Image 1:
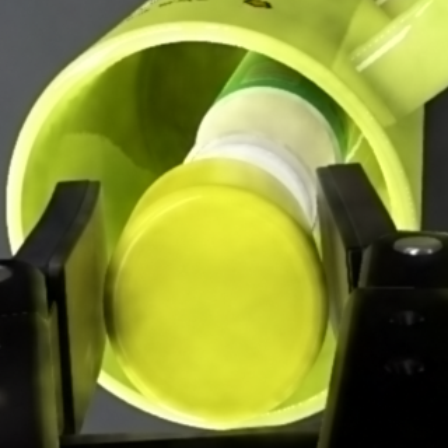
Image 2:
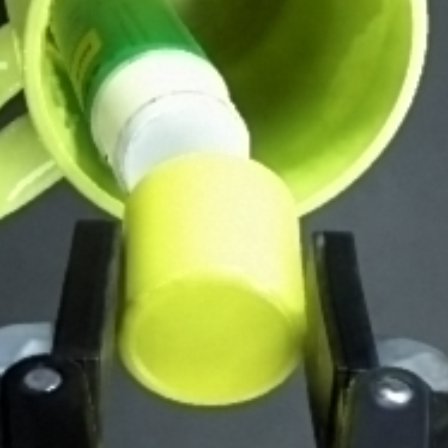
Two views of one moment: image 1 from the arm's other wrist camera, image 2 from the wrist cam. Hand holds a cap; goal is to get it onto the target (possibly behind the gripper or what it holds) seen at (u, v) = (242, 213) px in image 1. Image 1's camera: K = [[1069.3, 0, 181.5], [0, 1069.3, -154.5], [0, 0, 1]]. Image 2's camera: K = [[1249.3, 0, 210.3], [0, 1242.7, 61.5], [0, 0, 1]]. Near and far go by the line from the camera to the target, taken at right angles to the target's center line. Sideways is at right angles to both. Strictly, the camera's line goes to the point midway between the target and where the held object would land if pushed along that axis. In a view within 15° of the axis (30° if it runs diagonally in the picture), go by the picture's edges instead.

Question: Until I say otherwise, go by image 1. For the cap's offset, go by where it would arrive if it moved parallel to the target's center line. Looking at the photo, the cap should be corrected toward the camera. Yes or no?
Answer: No

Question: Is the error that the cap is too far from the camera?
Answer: No

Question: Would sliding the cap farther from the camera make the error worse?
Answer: No

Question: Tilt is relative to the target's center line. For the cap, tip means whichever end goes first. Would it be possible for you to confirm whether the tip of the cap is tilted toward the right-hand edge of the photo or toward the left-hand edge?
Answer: It is tilted toward the left-hand edge.

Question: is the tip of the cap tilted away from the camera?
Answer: yes

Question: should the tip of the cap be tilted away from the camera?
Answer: no
